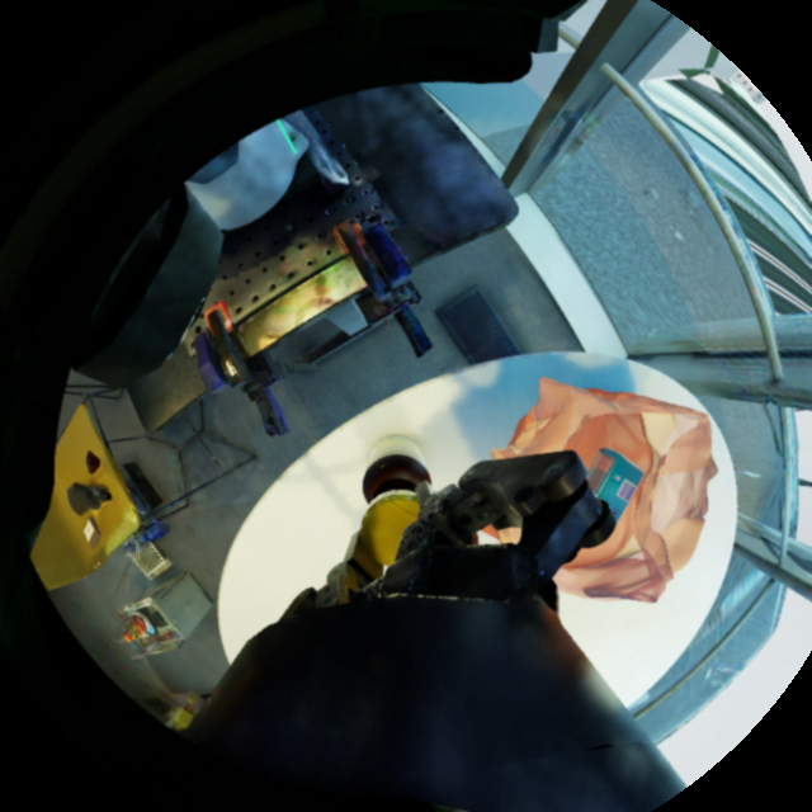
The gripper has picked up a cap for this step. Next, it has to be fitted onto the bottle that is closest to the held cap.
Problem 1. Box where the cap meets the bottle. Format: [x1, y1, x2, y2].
[330, 460, 460, 590]
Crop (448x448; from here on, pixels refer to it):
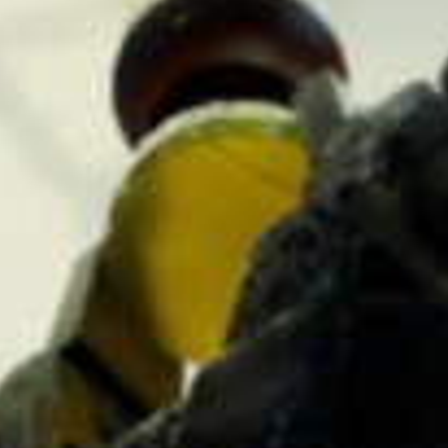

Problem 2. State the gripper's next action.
Swing the cap's rear end 6° away from the viewer, pivoting on its leading end. Then slide it straight on.
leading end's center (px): x=239, y=220
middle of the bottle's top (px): x=233, y=145
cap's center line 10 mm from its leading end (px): x=241, y=244
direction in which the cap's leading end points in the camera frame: [-0.05, -0.01, 1.00]
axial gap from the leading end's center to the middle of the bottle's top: 30.1 mm
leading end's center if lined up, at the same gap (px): x=236, y=218
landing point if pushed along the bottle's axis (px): x=235, y=147
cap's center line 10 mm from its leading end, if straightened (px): x=240, y=250
